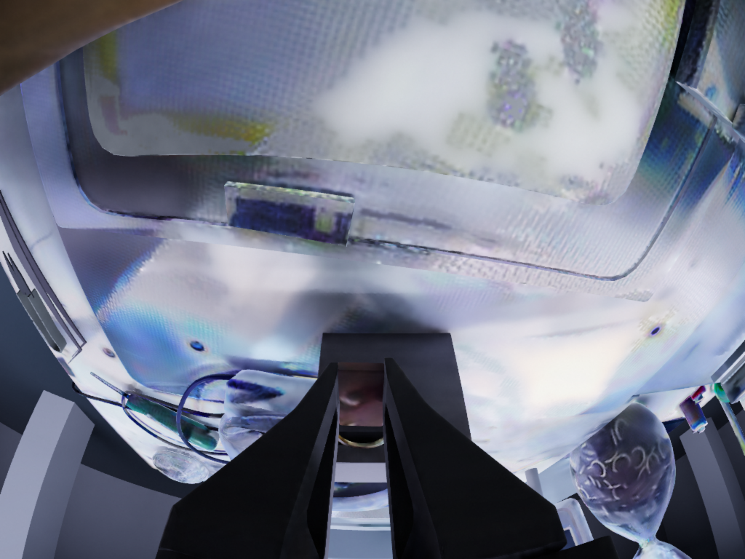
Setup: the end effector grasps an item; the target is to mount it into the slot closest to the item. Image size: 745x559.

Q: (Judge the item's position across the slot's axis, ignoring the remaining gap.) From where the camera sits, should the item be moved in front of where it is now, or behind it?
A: behind
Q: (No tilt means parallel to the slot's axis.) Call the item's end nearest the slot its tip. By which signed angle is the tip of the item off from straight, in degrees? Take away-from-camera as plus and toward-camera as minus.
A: -12°
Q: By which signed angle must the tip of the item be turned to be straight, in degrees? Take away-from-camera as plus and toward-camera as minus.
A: +12°
